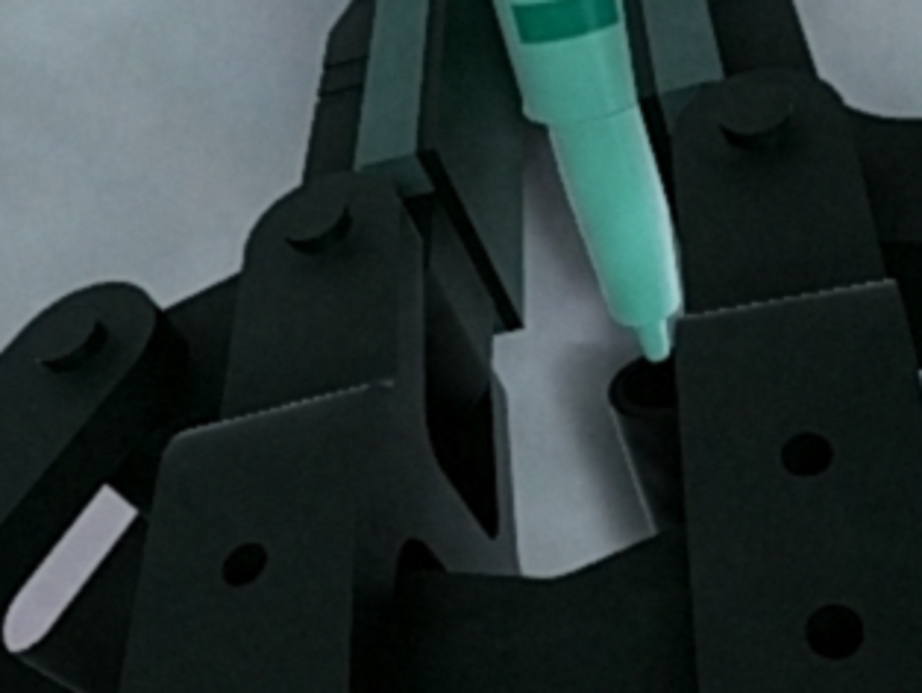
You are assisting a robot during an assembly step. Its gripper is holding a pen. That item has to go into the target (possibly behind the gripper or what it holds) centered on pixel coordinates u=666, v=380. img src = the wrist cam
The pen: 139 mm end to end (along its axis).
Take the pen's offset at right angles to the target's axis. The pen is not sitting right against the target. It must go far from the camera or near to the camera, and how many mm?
Near to the camera, by 2.1 mm.
